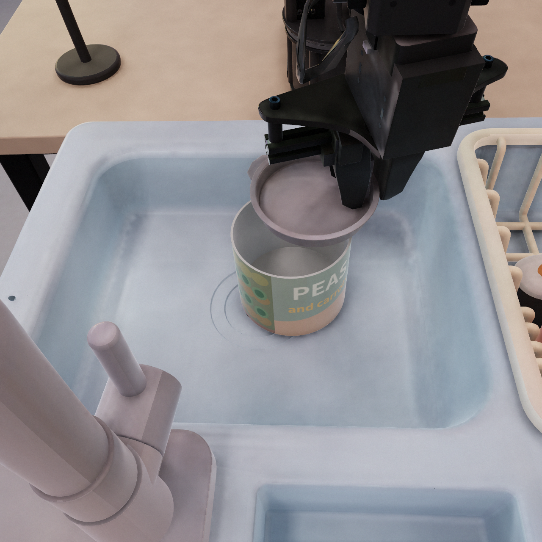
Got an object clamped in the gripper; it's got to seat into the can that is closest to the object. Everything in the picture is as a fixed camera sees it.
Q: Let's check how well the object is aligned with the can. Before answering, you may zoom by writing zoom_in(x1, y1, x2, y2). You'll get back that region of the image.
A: zoom_in(170, 50, 450, 330)
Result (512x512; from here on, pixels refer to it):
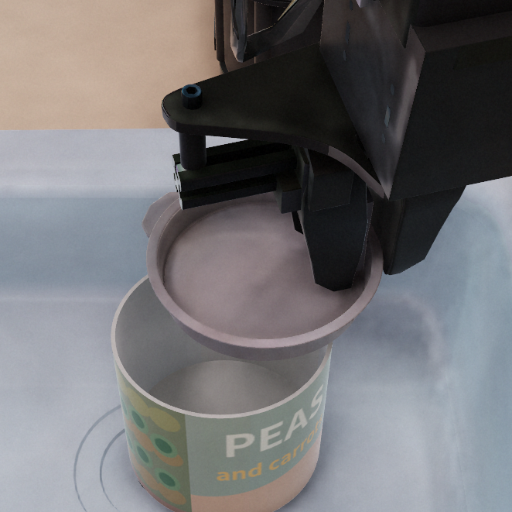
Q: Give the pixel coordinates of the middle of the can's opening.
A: [221, 329]
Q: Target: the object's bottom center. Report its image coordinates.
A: [262, 278]
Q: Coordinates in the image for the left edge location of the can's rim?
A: [114, 328]
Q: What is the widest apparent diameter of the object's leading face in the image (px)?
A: 205
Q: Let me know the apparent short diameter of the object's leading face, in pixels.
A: 154
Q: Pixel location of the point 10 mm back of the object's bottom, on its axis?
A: [263, 254]
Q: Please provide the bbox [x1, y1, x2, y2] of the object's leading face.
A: [161, 206, 366, 360]
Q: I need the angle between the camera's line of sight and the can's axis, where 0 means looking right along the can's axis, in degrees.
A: 42
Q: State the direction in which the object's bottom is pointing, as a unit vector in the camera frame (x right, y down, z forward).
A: [0.04, 0.55, 0.83]
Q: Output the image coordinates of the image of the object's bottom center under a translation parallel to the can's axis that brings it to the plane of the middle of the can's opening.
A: [262, 287]
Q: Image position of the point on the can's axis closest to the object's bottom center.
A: [221, 320]
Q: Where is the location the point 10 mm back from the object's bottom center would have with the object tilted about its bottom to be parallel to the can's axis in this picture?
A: [263, 253]
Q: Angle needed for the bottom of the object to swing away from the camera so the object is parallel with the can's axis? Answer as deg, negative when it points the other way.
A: -4
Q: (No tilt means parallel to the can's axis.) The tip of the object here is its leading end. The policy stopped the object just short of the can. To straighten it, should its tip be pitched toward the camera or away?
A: Its tip should be pitched toward the camera.
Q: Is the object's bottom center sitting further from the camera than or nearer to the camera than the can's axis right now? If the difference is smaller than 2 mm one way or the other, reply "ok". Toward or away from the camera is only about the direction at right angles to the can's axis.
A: further
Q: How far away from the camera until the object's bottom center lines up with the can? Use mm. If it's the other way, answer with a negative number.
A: -16.6
